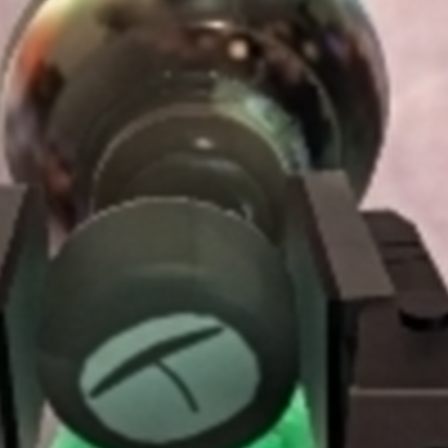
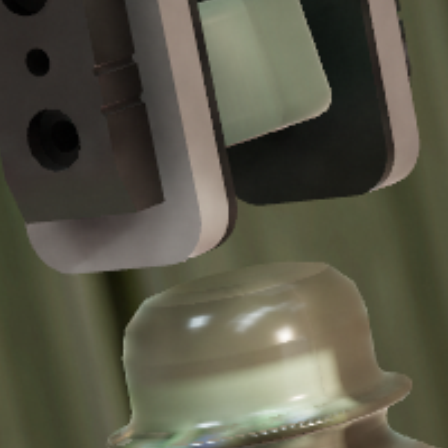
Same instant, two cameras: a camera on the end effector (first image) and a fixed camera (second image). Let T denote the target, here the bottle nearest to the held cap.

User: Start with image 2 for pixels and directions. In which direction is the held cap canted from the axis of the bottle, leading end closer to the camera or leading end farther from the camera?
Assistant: closer

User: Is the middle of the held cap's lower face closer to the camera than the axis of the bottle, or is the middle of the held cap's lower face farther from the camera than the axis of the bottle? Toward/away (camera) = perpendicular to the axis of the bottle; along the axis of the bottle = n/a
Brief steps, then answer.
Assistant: Image 2: leading end at (203, 155), bottle at (233, 277)
Image 1: leading end at (169, 297), bottle at (192, 229)
Let g be the gap along the axis, d the offset away from image 2's camera, and s the offset to the right in image 2
s ≈ -0.5 mm
In image 2 it looks 13.2 mm out along the axis: 0.99 g + 0.12 d = 13.2
In image 1 it looks -3.1 mm across the axis (right is positive): -0.82 d - 0.58 s = -3.1
Solving: g = 12.8 mm, d = 4.1 mm
Answer: farther

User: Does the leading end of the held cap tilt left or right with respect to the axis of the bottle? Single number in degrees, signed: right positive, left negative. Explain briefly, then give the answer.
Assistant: Leading end at (203, 155)
10 mm back along its center line: (171, 65)
If it were straight, that would be at (183, 62)
The difference has a component of 12.1 px left
At about 9.52 px/mm, that's 12.1 / 9.52 = 1.3 mm
Its tail end leans asin(1.3 / 10) = 7° that way, so its leading end points right
Answer: 7
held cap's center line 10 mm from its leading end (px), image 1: (170, 349)
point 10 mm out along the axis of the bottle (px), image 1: (194, 264)
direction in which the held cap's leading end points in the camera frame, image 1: [-0.06, -0.38, 0.92]
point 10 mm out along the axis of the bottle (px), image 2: (213, 184)
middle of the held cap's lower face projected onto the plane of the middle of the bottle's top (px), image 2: (227, 273)
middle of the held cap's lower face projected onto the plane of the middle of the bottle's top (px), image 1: (168, 250)
